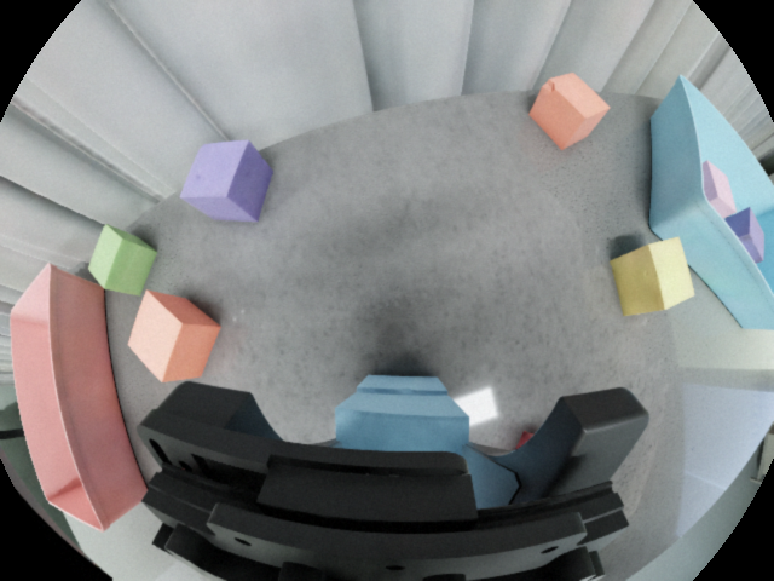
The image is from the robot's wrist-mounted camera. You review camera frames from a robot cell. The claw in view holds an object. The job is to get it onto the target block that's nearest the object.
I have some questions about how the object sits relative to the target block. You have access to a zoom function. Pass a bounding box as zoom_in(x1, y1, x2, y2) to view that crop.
zoom_in(320, 330, 520, 530)
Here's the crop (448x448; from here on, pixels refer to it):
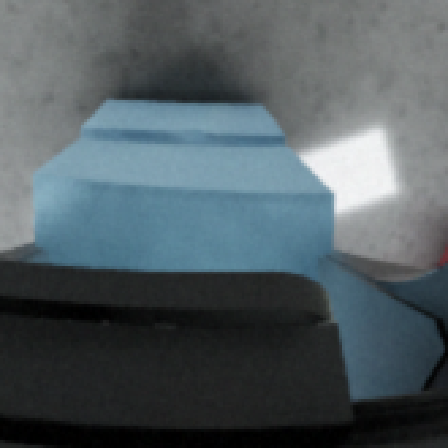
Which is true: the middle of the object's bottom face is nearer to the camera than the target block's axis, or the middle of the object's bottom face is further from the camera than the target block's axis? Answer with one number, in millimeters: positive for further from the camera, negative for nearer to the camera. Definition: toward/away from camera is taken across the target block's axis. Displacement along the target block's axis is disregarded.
0.9
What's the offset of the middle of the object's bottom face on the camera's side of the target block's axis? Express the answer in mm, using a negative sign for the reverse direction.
-0.9
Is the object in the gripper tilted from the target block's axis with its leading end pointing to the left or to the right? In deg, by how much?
0°
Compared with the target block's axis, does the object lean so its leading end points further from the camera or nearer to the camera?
Further
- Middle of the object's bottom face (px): (179, 241)
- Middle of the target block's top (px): (179, 235)
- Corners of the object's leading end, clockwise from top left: (78, 139), (289, 144), (278, 331), (74, 325)
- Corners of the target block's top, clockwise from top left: (80, 125), (287, 130), (273, 329), (78, 323)
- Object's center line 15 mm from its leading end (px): (179, 256)
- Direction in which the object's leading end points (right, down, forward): [0.06, 0.22, 0.97]
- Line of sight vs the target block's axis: 20°
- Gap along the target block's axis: 2.9 mm
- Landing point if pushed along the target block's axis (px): (180, 238)
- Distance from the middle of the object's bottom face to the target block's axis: 0.9 mm
